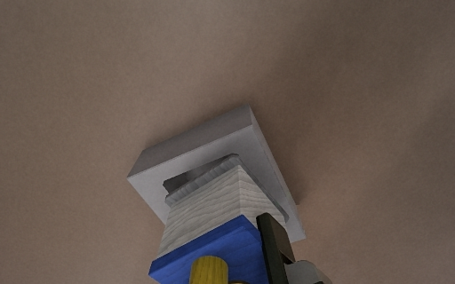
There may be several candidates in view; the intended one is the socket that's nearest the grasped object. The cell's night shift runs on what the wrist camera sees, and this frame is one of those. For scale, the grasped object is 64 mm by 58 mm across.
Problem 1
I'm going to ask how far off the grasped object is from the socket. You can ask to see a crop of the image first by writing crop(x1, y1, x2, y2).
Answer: crop(90, 24, 350, 284)
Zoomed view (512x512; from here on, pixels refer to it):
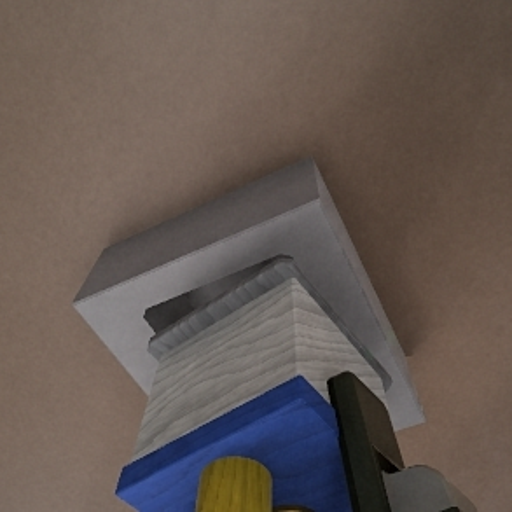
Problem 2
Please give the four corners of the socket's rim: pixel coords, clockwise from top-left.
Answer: [139, 311], [288, 250], [359, 380], [225, 425]
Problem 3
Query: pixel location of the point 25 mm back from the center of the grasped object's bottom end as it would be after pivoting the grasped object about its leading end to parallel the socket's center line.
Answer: [271, 420]
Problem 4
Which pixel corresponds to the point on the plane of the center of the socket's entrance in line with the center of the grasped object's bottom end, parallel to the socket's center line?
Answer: [272, 329]
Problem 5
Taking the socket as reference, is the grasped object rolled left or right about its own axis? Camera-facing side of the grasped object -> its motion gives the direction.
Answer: Left
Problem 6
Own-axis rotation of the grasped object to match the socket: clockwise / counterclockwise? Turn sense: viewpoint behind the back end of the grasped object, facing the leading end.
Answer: Clockwise
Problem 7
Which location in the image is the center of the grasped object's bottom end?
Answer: [272, 360]
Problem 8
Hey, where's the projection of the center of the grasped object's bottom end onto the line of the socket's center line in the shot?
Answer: [251, 379]
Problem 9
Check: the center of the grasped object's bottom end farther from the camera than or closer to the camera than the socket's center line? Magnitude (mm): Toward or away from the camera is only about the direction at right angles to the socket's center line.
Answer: 9.1 mm closer
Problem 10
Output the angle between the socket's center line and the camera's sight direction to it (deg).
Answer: 42
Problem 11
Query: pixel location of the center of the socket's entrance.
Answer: [253, 347]
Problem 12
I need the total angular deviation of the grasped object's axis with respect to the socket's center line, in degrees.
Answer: 0
